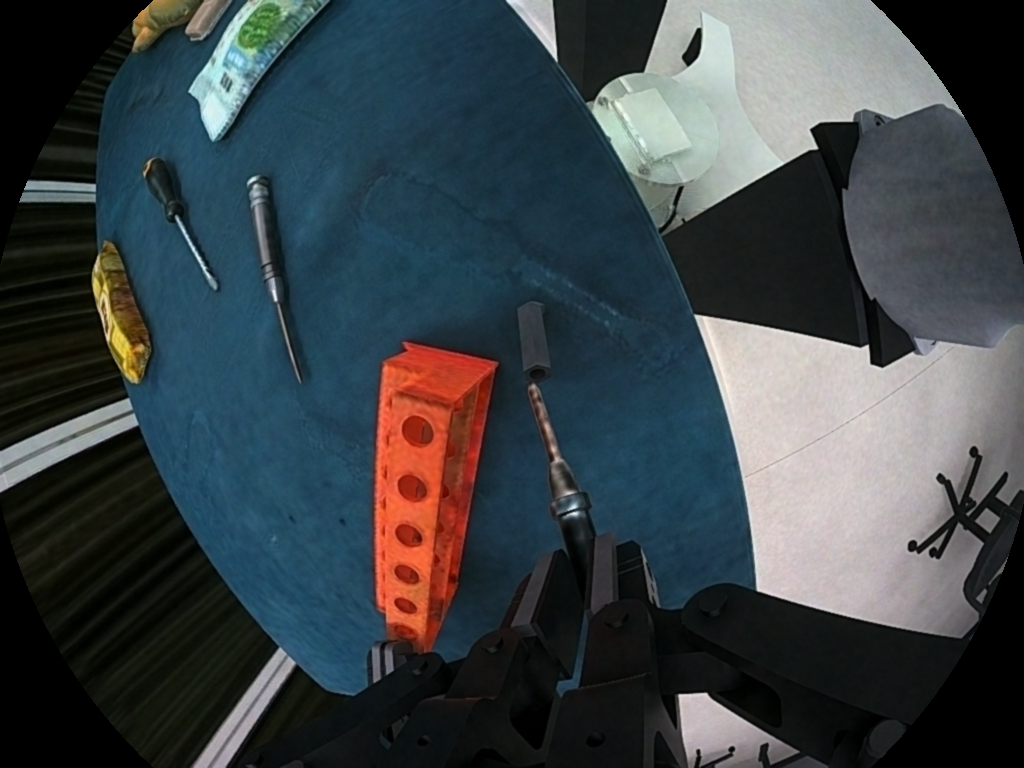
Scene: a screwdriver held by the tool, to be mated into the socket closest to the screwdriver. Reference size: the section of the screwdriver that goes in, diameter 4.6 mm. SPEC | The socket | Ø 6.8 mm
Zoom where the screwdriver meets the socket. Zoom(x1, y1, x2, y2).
zoom(490, 350, 600, 460)
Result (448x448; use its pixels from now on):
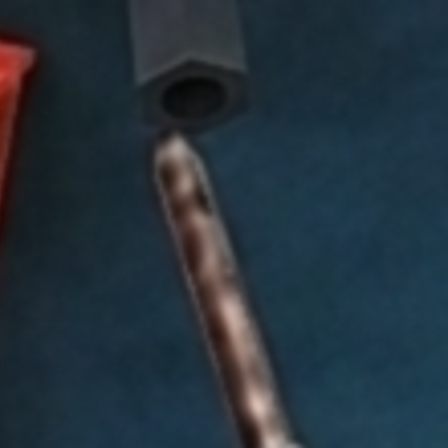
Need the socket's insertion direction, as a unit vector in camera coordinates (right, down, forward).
[-0.05, -0.79, 0.61]
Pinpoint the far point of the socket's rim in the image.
(196, 119)
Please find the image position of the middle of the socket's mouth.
(194, 98)
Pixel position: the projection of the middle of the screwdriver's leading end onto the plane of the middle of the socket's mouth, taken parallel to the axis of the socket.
(163, 94)
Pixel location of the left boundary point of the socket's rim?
(160, 102)
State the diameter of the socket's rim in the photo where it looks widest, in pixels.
69
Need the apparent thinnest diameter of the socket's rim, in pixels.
42
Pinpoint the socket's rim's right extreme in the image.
(228, 94)
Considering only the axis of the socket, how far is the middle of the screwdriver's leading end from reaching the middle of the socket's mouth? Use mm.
5 mm
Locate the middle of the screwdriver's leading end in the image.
(167, 135)
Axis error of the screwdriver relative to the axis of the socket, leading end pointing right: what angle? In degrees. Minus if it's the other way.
-10
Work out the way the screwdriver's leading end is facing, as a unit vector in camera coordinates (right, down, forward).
[-0.23, -0.81, 0.54]
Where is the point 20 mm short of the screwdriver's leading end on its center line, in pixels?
(226, 316)
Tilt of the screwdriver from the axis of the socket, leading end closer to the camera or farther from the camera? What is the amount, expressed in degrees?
5° closer
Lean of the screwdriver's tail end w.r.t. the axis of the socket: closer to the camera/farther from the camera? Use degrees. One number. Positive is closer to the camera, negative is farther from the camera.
-5
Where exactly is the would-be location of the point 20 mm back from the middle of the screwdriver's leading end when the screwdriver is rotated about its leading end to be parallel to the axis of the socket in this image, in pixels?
(187, 315)
